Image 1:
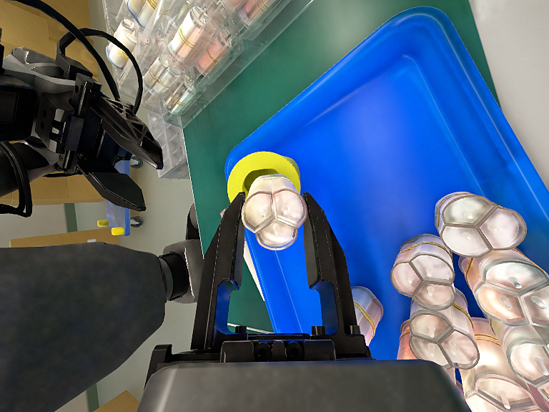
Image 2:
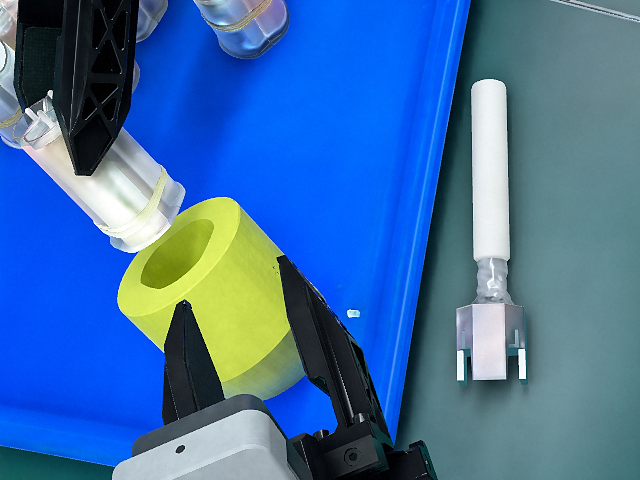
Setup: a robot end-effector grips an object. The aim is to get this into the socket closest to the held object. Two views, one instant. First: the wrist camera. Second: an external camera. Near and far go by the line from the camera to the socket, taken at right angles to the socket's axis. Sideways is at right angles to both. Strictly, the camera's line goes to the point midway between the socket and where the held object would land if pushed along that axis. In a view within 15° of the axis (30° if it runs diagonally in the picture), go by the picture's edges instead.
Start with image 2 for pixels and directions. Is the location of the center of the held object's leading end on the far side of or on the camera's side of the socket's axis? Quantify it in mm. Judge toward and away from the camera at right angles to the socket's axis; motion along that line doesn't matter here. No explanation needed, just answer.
far side, 6 mm
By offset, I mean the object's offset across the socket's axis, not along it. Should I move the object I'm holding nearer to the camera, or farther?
I should move it nearer.
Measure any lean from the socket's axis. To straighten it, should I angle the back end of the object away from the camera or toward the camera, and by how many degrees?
Away from the camera, 4 degrees
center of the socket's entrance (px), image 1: (264, 189)
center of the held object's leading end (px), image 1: (272, 196)
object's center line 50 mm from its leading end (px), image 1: (274, 211)
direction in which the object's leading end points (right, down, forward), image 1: [-0.03, -0.23, 0.97]
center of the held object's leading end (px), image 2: (149, 218)
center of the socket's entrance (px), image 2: (177, 254)
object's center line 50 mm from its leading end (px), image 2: (69, 136)
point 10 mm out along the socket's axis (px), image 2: (161, 238)
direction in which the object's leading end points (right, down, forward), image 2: [0.56, 0.64, 0.52]
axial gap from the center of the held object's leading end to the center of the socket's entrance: 18 mm
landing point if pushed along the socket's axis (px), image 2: (176, 247)
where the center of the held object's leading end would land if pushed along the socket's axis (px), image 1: (270, 192)
